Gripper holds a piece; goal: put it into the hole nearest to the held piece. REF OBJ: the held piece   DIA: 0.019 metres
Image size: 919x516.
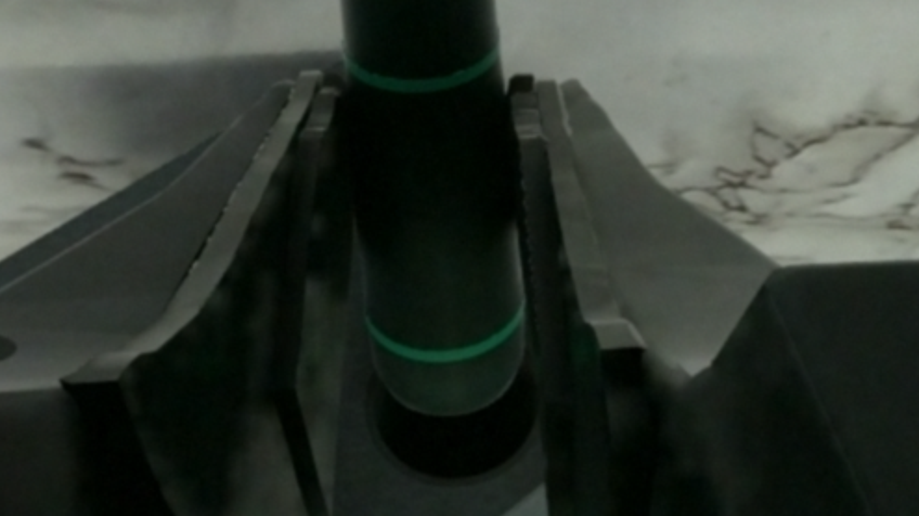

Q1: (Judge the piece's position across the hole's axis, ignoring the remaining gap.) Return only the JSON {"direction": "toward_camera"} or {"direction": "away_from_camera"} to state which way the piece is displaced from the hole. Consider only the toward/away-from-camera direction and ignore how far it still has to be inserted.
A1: {"direction": "away_from_camera"}
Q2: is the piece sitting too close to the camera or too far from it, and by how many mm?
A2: too far from the camera, 3 mm
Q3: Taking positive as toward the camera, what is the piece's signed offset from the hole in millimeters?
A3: -3 mm
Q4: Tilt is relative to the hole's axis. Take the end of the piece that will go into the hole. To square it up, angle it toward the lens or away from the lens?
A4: Away from the lens
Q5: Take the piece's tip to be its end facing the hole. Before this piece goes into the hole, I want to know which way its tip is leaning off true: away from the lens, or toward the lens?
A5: Toward the lens
